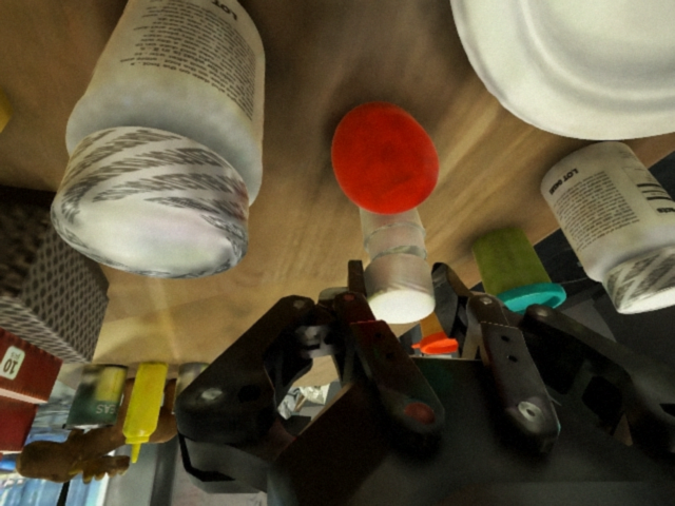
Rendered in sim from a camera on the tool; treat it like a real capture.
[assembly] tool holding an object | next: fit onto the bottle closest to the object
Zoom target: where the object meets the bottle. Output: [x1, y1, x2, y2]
[370, 210, 500, 340]
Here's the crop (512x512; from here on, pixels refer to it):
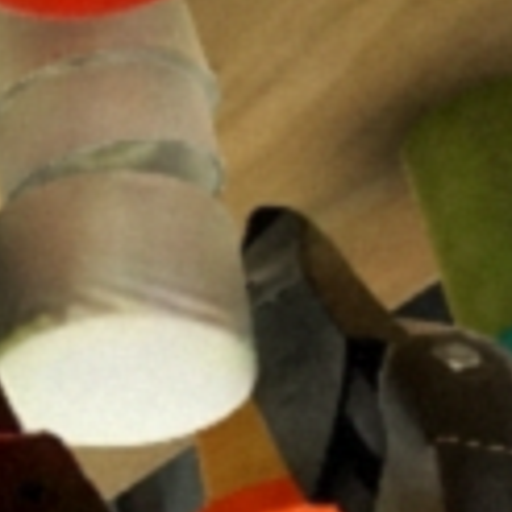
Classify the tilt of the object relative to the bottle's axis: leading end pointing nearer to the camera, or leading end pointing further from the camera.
Further
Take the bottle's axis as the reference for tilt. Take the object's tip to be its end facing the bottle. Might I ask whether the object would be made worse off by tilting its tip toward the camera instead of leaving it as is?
No
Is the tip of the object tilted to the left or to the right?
The tip is tilted to the right.
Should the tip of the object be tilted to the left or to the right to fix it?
The tip should be tilted to the left.
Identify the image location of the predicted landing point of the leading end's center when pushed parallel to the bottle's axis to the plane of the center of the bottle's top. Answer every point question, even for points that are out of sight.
(91, 193)
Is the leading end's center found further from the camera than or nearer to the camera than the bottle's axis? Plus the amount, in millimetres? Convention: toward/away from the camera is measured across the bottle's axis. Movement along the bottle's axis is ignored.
Nearer, 3.1 mm
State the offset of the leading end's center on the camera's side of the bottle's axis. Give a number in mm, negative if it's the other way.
3.1
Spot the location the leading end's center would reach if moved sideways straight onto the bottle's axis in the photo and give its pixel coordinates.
(126, 257)
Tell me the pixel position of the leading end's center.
(104, 250)
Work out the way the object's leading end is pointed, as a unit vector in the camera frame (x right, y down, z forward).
[0.02, -0.78, 0.62]
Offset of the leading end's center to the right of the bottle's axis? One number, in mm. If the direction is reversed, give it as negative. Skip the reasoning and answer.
-2.5
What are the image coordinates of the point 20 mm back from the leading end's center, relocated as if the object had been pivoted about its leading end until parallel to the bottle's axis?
(135, 398)
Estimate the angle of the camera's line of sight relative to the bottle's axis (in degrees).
62°
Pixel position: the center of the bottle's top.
(113, 200)
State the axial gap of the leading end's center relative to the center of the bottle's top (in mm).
8.5 mm
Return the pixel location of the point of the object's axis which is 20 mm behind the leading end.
(119, 390)
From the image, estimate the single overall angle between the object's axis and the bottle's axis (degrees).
10°
